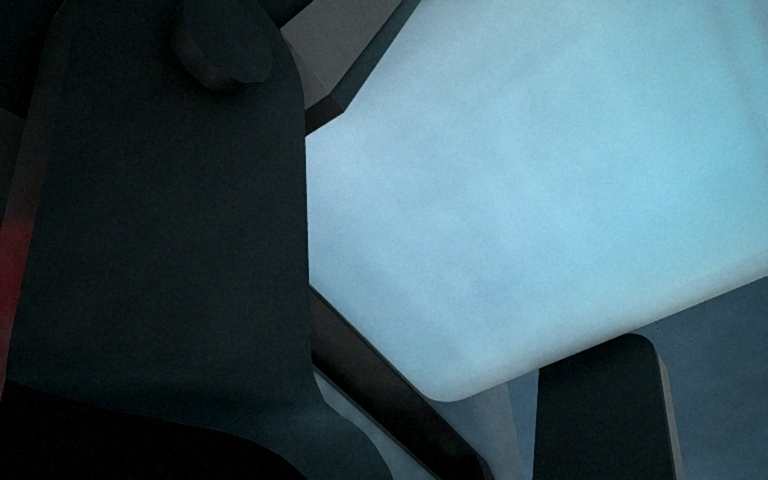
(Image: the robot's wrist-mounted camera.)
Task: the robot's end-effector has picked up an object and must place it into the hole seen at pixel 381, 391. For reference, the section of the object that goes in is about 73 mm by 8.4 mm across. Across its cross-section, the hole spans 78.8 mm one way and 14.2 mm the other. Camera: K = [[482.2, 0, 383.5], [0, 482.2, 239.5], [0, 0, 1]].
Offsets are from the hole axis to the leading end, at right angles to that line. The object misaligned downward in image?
No
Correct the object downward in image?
Yes
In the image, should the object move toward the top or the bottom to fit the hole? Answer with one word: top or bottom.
bottom
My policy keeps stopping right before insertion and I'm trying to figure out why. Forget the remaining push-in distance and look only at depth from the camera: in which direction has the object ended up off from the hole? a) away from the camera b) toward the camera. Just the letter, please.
b
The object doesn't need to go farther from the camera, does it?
Yes, it does.
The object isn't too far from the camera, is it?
No, it isn't.
